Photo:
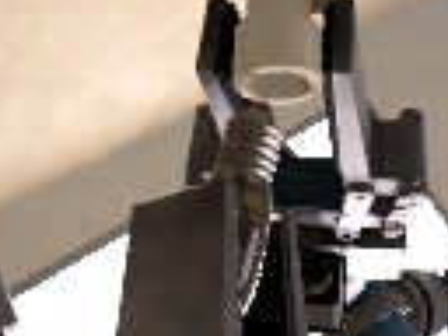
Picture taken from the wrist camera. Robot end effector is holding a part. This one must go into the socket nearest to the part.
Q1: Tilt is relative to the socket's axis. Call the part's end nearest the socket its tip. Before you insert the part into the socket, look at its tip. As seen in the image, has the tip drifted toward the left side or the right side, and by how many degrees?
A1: The right side, 13.3 degrees
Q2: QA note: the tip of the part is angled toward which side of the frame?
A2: Right
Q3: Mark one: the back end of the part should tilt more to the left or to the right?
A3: right
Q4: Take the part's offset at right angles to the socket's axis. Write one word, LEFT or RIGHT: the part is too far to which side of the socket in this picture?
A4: LEFT
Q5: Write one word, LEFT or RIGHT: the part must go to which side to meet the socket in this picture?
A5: RIGHT
